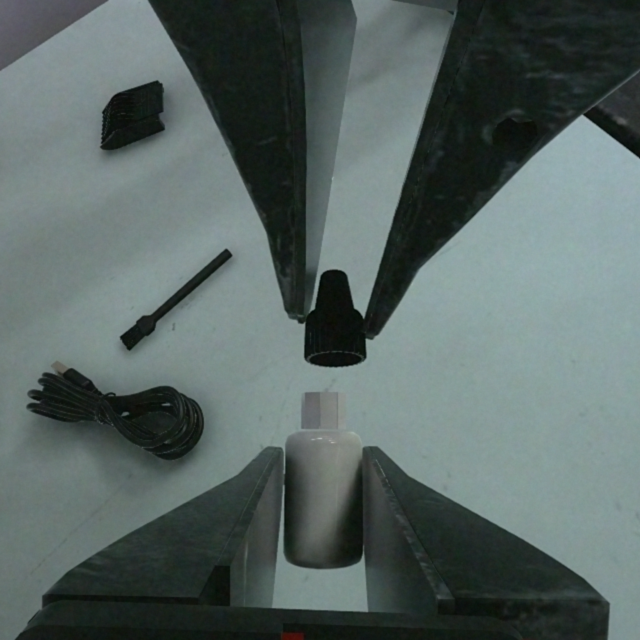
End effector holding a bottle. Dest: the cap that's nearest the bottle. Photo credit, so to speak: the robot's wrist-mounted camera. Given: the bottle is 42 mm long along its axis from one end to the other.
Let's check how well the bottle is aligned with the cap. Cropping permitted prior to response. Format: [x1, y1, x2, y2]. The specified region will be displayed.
[230, 320, 510, 600]
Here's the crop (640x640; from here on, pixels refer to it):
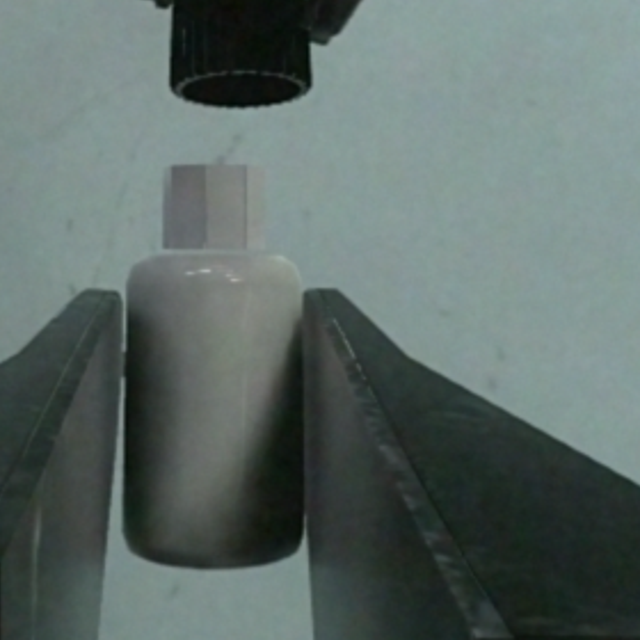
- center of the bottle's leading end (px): [214, 167]
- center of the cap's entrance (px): [240, 91]
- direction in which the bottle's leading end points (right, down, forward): [0.00, -0.98, 0.21]
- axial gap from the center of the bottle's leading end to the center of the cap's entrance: 6.5 mm
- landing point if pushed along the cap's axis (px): [213, 113]
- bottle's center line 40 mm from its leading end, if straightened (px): [217, 543]
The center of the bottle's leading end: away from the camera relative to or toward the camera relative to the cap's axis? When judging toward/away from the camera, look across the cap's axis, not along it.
away
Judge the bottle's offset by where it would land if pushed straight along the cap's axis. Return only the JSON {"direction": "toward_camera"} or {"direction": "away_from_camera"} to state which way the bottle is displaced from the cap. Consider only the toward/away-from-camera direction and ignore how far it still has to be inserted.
{"direction": "away_from_camera"}
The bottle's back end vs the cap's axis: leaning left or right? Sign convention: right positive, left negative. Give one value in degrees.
-1
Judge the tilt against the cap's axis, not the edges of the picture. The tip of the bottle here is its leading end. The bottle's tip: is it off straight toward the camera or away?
Toward, by 8°.
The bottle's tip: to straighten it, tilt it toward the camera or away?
Away, by 8°.
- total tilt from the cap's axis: 9 degrees
